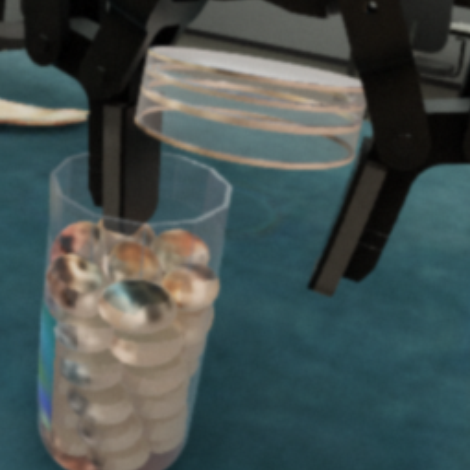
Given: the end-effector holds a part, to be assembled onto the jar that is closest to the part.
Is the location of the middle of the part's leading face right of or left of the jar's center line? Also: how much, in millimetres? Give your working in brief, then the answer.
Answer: Lower end at (245, 135), jar at (141, 181)
Gap along the axis ≈ 17.9 mm
Pushed straight on, it lands at (234, 200)
Its miss has a component of 94.7 px right
Scale that way ≈ 3.83 px/mm
Offset = 94.7 / 3.83 = 24.7 mm
Answer: Right, 24.7 mm

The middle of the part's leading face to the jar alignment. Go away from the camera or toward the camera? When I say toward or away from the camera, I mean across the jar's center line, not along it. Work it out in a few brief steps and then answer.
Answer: Lower end at (245, 135), jar at (141, 181)
Gap along the axis ≈ 17.9 mm
Pushed straight on, it lands at (234, 200)
Its miss has a component of 7.0 px toward the camera
Scale that way ≈ 1.59 px/mm
Offset = 7.0 / 1.59 = 4.4 mm
Answer: Away

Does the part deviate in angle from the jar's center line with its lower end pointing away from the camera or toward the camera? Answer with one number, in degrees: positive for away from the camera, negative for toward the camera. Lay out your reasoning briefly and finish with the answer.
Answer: If it were straight, the part would be seen about 72° from end-on
It's seen about 78° from end-on
Its back end leans 78 - 72 = 6° away from the camera, so its lower end points toward the camera
Answer: -6

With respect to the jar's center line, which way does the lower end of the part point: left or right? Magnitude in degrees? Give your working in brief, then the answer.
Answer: Lower end at (245, 135)
10 mm back along its center line: (252, 96)
If it were straight, that would be at (250, 96)
The difference has a component of 1.5 px right
At about 4.07 px/mm, that's 1.5 / 4.07 = 0.4 mm
Its back end leans asin(0.4 / 10) = 2° that way, so its lower end points left
Answer: Left, 2°
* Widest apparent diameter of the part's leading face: 223 px
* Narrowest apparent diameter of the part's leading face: 48 px
